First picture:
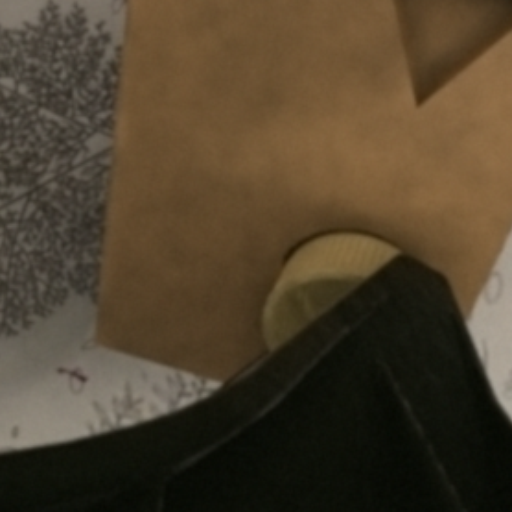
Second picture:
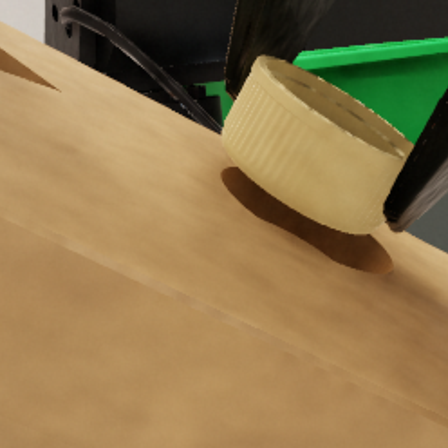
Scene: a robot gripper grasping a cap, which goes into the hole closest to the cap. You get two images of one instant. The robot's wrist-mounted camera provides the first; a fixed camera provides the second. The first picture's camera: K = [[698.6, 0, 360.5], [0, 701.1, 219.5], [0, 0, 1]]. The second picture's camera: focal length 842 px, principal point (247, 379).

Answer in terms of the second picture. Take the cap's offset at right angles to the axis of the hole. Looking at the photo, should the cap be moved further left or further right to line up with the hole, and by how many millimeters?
Further right, 4.2 mm
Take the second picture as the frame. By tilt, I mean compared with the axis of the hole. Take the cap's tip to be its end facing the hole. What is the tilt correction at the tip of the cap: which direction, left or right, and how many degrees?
Right, 3°
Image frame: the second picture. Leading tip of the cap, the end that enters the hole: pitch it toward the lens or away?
Toward the lens
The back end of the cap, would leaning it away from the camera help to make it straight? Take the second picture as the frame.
Yes
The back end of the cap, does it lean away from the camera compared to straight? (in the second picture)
No
